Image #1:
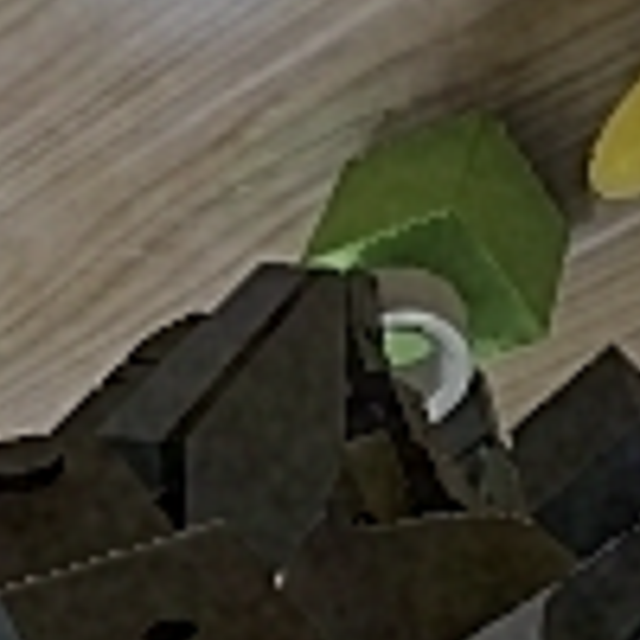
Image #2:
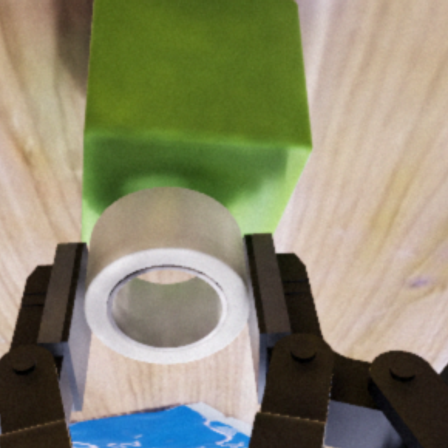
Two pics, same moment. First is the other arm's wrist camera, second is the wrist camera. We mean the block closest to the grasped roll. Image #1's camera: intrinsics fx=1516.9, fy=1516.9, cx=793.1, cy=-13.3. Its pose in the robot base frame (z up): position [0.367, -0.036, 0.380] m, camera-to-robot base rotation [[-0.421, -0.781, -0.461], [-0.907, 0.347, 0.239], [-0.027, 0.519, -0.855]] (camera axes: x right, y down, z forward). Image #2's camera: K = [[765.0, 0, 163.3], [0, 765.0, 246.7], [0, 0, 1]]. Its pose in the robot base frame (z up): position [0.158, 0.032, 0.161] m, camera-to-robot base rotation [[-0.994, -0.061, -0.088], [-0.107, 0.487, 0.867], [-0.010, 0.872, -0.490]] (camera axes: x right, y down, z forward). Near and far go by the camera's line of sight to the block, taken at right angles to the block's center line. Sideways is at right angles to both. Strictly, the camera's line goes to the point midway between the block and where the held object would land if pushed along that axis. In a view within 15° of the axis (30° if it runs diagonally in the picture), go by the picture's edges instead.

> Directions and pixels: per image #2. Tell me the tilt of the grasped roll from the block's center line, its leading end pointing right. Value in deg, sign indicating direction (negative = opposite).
-1
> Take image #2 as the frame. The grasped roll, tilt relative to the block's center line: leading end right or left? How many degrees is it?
left, 1°
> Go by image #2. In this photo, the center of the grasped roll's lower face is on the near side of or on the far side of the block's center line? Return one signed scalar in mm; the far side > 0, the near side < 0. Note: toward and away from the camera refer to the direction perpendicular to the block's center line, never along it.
2.7
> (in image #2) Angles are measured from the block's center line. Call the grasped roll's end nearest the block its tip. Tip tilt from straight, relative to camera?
20° away from the camera.
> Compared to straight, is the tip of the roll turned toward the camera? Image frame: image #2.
No
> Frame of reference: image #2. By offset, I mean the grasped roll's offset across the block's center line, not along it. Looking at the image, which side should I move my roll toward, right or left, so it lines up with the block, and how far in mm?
Right, 5.1 mm
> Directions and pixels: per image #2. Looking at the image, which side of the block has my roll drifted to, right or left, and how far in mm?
Left, 5.1 mm
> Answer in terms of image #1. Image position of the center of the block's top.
(423, 305)
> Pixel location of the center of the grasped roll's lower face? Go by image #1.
(395, 326)
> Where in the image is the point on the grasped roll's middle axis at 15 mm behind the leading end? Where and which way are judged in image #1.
(397, 356)
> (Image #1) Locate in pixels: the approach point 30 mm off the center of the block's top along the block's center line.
(397, 381)
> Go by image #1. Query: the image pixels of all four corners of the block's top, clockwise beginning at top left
(293, 268), (452, 210), (549, 341), (396, 393)
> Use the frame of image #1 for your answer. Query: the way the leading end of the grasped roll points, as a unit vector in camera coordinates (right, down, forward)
[-0.27, -0.36, 0.89]
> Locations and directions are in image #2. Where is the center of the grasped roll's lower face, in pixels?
(166, 246)
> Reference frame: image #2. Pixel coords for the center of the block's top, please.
(185, 203)
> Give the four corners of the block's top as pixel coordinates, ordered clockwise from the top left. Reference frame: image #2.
(83, 132), (315, 149), (265, 257), (80, 246)
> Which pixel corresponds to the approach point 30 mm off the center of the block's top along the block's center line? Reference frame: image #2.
(186, 306)
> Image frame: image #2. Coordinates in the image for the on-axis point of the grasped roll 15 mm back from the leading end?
(166, 287)
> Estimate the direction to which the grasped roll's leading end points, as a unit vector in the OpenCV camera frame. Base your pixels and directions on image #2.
[-0.01, -0.66, 0.75]
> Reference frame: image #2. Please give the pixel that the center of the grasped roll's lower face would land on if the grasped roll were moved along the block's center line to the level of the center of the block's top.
(166, 208)
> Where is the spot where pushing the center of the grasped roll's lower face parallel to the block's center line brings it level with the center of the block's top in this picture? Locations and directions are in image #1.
(405, 297)
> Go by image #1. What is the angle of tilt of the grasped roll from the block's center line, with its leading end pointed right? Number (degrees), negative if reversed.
-13
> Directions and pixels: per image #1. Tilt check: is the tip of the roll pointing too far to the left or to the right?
left
